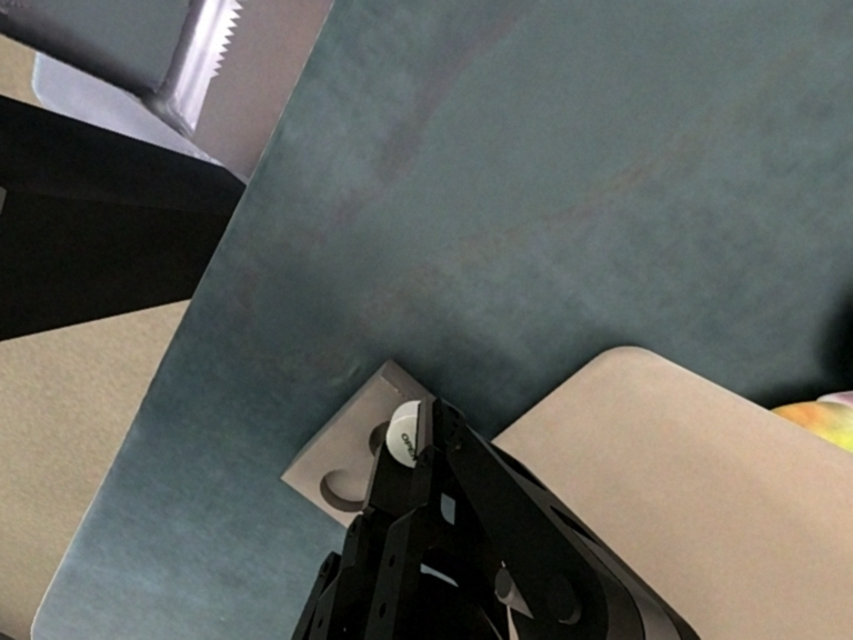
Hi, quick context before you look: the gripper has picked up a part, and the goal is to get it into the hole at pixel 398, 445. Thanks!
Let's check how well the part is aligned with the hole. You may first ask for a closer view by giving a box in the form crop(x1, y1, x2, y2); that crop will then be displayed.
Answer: crop(330, 320, 500, 490)
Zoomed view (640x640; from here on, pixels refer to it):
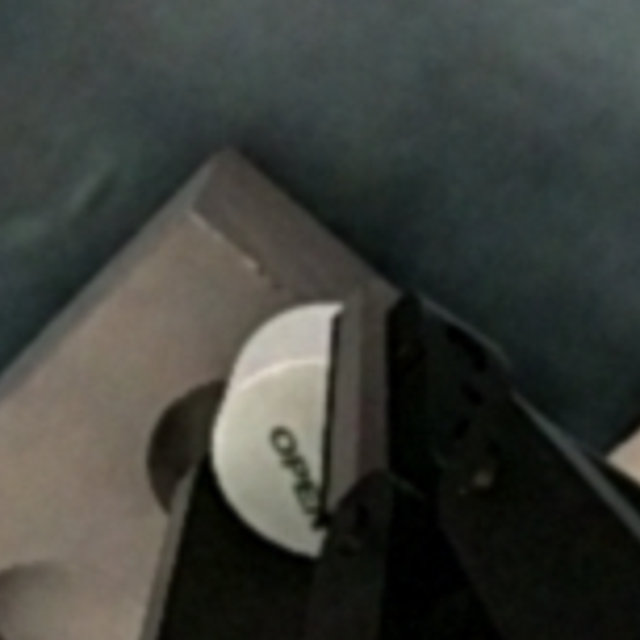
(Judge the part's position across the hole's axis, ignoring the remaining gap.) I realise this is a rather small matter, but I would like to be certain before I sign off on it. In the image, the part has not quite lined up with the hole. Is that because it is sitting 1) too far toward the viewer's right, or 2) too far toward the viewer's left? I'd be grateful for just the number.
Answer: 1
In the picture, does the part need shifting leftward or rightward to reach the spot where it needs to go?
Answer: It needs shifting leftward.
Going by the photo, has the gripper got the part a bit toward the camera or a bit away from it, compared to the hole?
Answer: A bit toward the camera, 21 mm.
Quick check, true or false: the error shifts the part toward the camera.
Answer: True
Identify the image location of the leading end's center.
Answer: x=339, y=399
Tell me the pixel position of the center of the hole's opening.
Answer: x=256, y=473
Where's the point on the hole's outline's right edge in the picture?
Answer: x=366, y=500
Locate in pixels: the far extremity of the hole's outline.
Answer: x=237, y=561
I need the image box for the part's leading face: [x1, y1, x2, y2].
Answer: [232, 303, 449, 490]
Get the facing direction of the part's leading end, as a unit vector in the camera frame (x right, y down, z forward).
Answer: [0.11, -0.27, 0.96]
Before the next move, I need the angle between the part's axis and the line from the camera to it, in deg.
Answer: 38
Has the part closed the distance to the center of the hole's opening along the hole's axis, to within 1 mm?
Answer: no
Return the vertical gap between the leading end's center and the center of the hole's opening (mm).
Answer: 5
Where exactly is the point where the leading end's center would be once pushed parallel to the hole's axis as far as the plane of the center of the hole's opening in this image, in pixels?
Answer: x=343, y=379
